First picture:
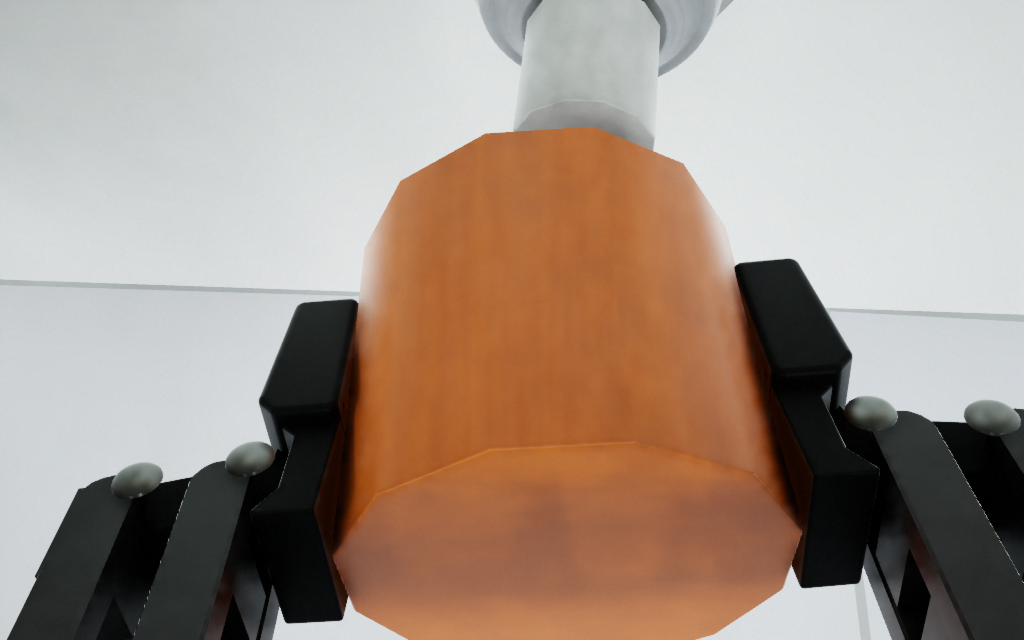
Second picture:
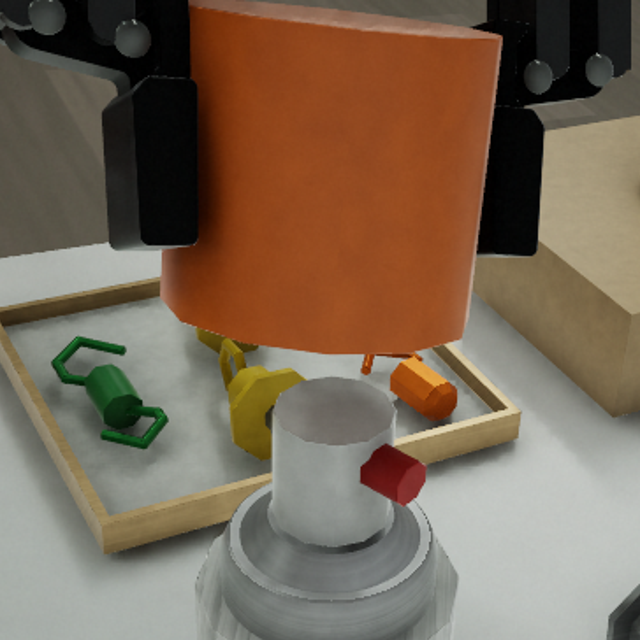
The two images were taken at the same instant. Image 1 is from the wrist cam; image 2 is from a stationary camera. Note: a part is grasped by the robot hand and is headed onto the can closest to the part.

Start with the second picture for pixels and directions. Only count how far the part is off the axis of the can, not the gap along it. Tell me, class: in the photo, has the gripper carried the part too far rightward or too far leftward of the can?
It has carried it too far leftward.
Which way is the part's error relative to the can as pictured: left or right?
Left
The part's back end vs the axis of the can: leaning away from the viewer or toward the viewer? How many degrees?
16° away
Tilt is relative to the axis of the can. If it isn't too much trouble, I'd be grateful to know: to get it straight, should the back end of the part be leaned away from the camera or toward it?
Toward
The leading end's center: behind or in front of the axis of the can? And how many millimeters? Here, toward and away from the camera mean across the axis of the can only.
2 mm in front
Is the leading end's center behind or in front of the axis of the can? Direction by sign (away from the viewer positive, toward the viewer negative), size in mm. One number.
-2
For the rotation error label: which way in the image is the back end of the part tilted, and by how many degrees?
Right, 3°
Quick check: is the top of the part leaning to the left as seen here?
No.
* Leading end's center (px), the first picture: [545, 269]
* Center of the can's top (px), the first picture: [583, 148]
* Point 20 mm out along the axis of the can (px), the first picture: [571, 282]
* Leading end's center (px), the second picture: [317, 310]
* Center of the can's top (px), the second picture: [334, 409]
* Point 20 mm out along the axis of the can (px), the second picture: [338, 293]
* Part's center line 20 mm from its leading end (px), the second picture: [329, 168]
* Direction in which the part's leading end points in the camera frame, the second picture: [-0.11, 0.94, 0.32]
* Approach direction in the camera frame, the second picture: [-0.08, 0.82, 0.57]
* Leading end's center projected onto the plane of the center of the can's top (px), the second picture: [314, 415]
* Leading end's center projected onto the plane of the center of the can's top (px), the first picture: [557, 149]
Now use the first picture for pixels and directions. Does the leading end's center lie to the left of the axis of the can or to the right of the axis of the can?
Left
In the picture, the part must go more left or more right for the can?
More right
